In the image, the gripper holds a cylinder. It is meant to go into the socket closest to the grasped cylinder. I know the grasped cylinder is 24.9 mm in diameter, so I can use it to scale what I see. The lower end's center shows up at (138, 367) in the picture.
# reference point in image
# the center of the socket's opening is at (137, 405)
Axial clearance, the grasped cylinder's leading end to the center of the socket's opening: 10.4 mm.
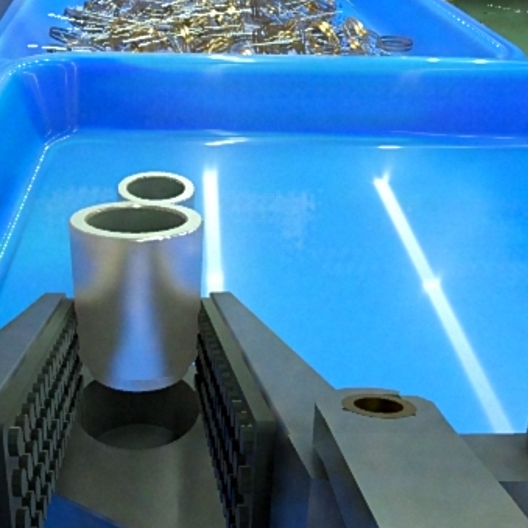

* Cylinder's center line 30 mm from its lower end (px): (136, 223)
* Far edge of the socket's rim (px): (136, 366)
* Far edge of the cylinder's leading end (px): (138, 344)
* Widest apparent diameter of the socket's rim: 124 px
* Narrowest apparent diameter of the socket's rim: 83 px
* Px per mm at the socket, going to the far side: 3.0
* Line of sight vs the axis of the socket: 48°
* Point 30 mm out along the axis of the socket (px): (134, 287)
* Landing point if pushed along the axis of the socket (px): (139, 403)
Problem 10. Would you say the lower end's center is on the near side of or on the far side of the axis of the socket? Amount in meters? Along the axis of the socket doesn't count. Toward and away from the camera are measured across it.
Far side, 0.0006 m
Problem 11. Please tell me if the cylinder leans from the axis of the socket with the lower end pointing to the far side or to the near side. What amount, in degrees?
Near side, 10°
